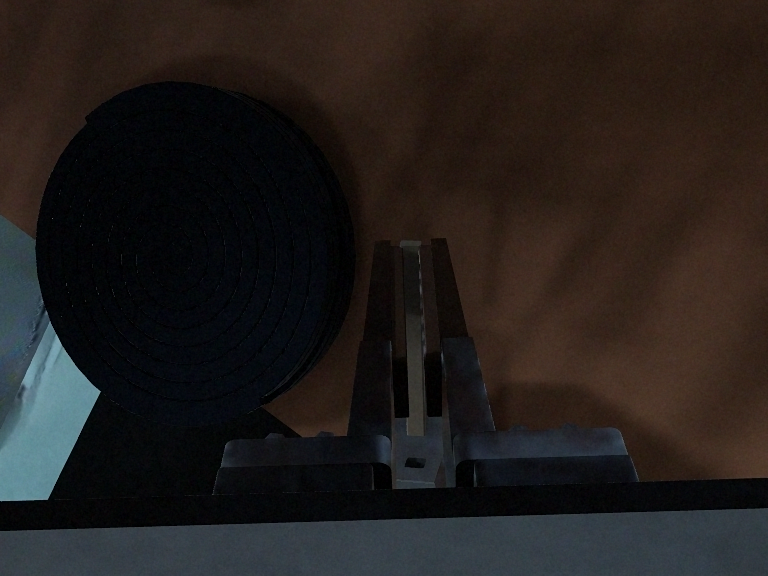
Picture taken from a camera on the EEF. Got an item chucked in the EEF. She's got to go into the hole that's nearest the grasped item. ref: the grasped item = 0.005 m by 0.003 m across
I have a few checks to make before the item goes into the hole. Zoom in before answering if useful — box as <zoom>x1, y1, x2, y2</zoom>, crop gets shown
<zoom>310, 320, 510, 520</zoom>
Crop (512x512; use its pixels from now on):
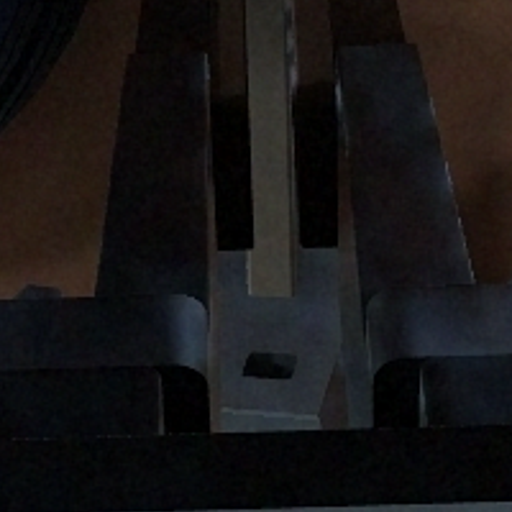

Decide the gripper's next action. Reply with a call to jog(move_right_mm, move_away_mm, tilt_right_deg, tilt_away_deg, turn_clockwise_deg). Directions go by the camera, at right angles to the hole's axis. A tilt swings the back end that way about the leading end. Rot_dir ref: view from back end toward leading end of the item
jog(-2.4, -1.8, -10, -4, 10)

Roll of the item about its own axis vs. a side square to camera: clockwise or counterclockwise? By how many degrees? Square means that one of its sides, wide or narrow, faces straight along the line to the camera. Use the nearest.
clockwise, 7 degrees
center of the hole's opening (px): (270, 365)
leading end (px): (272, 287)
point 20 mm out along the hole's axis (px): (233, 226)
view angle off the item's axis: 53 degrees
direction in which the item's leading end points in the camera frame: [0.04, 0.89, 0.46]

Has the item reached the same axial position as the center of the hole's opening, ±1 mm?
no
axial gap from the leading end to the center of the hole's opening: 9.0 mm
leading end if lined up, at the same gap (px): (254, 304)
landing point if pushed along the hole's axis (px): (288, 348)
